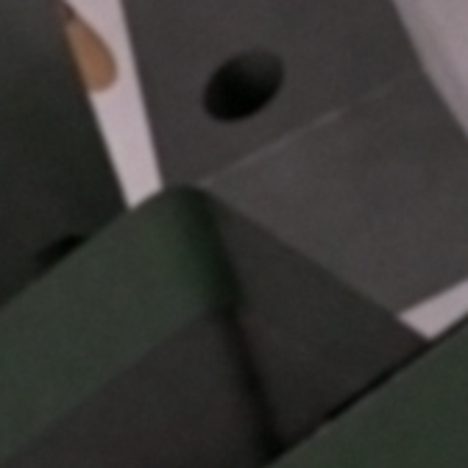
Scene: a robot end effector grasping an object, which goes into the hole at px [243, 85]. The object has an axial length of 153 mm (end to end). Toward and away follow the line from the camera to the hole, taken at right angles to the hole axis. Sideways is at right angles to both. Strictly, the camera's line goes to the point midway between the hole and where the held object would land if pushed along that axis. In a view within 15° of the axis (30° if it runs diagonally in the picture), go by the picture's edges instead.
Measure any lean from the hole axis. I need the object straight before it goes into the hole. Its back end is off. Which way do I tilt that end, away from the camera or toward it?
Toward the camera.
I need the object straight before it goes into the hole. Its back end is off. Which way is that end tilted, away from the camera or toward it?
Away from the camera.
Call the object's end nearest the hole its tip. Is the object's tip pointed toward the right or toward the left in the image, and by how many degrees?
Toward the right, 7°
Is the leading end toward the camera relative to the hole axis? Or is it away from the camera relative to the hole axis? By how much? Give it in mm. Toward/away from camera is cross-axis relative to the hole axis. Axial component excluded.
1.7 mm toward
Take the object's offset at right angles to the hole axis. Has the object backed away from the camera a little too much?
No
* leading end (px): (110, 87)
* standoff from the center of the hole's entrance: 12.2 mm
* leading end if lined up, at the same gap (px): (186, 10)
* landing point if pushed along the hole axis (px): (170, 161)
